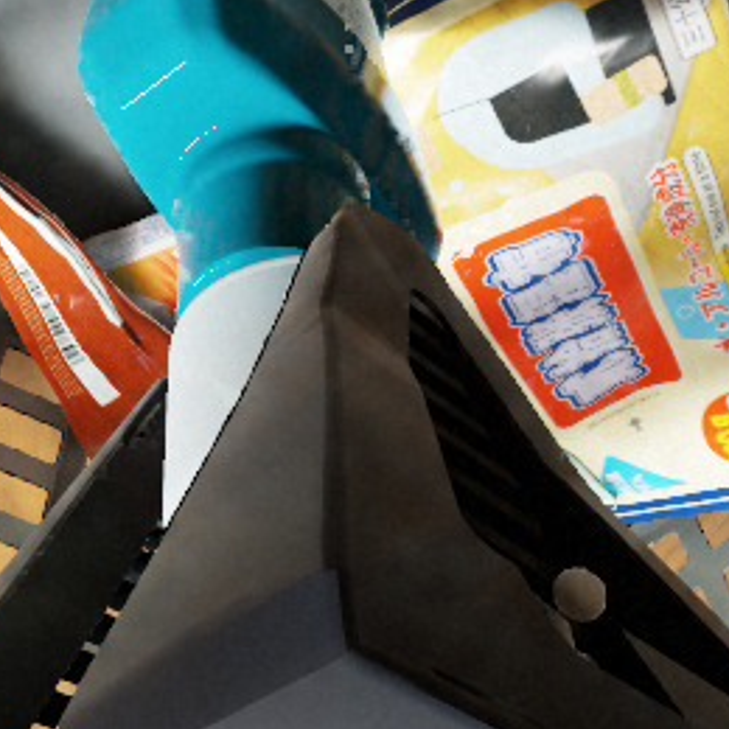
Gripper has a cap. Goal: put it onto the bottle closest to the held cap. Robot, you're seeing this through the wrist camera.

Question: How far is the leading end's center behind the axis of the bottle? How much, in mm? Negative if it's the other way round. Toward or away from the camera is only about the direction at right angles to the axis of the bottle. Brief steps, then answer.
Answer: Leading end at (299, 351), bottle at (274, 330)
Gap along the axis ≈ 3.6 mm
Pushed straight on, it lands at (298, 332)
Its miss has a component of 2.4 px away from the viewer
Scale that way ≈ 5.78 px/mm
Offset = 2.4 / 5.78 = 0.4 mm
Final answer: 0.4

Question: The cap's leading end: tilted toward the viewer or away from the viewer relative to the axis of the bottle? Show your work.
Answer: If it were straight, the cap would be seen about 43° from end-on
It's seen about 46° from end-on
Its rear end leans 46 - 43 = 3° away from the viewer, so its leading end points toward the viewer
Final answer: Toward

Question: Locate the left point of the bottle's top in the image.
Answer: (175, 333)

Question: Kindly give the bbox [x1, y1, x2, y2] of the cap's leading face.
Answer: [169, 252, 430, 434]

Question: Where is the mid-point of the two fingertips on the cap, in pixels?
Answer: (270, 330)

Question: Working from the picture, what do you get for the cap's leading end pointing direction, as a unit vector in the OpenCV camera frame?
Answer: [0.01, -0.66, 0.75]

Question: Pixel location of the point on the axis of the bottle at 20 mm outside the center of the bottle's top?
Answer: (276, 446)

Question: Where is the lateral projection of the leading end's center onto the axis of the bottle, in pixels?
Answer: (274, 349)

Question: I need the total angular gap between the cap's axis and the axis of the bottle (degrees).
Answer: 4°
